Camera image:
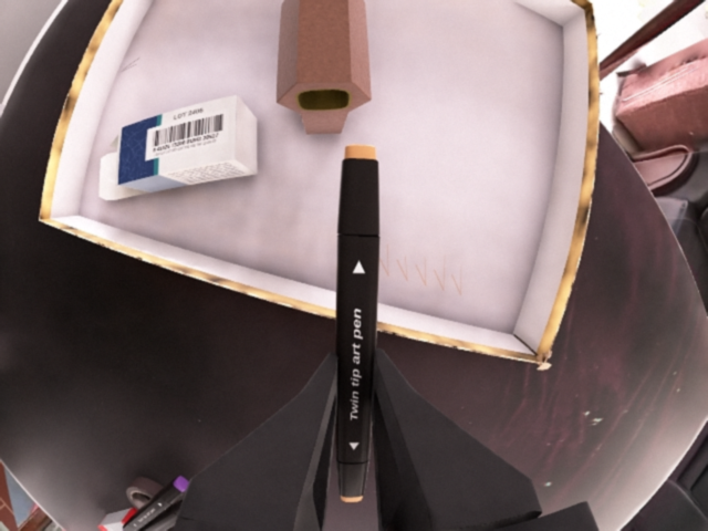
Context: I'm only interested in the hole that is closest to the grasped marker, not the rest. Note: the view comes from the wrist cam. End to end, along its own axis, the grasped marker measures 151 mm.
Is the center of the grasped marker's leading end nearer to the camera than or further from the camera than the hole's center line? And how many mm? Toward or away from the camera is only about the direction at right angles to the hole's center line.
14.2 mm nearer
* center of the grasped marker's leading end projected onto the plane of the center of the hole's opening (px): [357, 84]
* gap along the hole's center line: 24.7 mm
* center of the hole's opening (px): [323, 100]
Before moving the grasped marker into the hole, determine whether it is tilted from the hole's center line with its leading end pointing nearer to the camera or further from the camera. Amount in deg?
1° nearer
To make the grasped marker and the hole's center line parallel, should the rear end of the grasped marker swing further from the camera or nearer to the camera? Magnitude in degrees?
1° nearer
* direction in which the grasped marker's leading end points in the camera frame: [0.02, -0.99, -0.13]
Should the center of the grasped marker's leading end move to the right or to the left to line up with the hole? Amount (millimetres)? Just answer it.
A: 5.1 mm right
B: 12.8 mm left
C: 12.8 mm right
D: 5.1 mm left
B
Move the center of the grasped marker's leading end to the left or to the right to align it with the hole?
left
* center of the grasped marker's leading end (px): [360, 147]
